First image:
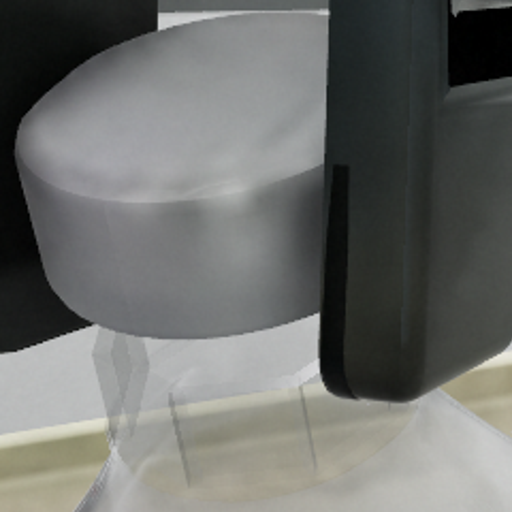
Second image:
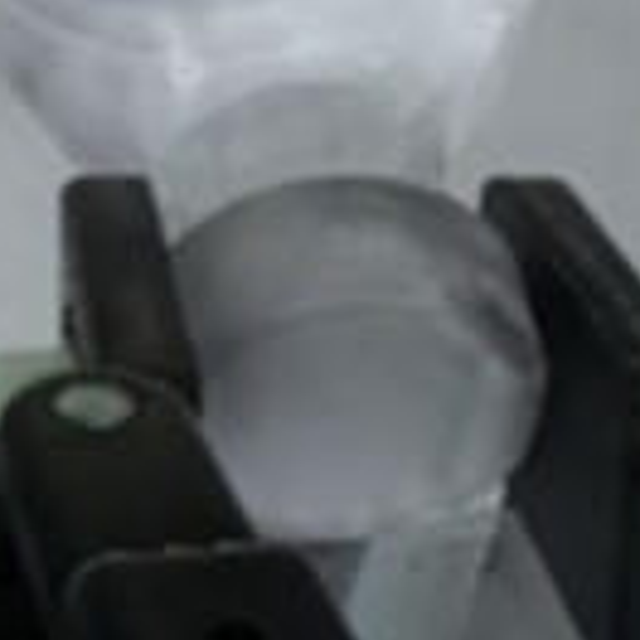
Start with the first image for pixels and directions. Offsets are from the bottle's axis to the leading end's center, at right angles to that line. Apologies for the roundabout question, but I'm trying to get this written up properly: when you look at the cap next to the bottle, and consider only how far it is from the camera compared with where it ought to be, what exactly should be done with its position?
Move it closer to the camera
